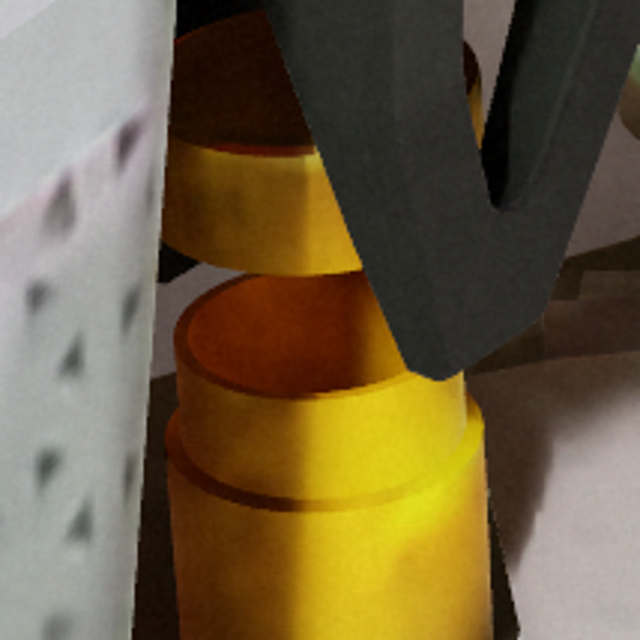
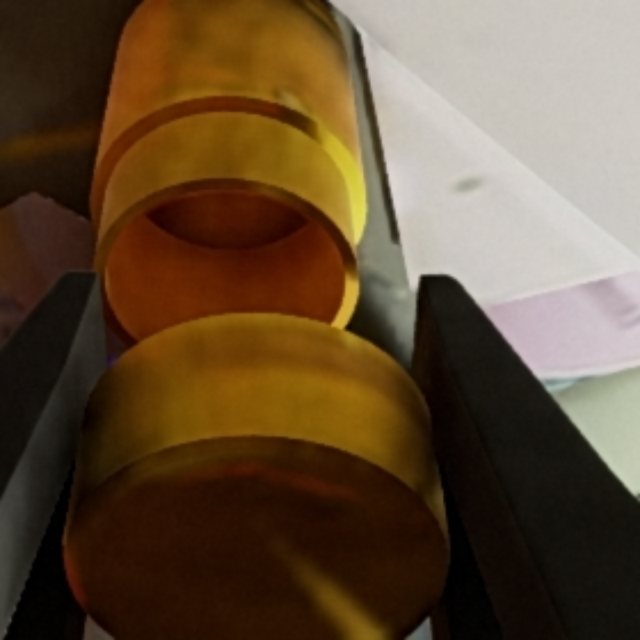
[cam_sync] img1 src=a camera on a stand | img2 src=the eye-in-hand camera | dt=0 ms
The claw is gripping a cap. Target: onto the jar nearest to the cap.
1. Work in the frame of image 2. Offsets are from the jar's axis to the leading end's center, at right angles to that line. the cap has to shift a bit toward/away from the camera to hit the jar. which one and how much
toward, 2 mm

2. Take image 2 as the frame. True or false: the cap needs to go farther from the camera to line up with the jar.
False

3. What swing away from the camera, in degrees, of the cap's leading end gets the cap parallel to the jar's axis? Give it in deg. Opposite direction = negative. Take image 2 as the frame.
1

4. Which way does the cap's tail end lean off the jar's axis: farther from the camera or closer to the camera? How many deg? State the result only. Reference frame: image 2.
1° farther
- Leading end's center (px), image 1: (314, 192)
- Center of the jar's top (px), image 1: (316, 328)
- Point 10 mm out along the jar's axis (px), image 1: (309, 226)
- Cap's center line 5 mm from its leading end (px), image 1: (310, 139)
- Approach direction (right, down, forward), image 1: [0.12, 0.87, 0.48]
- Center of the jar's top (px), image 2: (225, 284)
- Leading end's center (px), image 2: (256, 442)
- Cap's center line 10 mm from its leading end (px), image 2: (255, 557)
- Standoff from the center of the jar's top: 15 mm
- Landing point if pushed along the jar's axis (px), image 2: (256, 303)
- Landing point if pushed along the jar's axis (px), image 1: (324, 349)

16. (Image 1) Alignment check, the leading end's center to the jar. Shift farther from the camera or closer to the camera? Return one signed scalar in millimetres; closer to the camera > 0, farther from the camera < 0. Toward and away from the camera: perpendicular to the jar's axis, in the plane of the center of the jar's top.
-4

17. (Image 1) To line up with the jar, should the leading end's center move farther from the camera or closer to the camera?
Farther
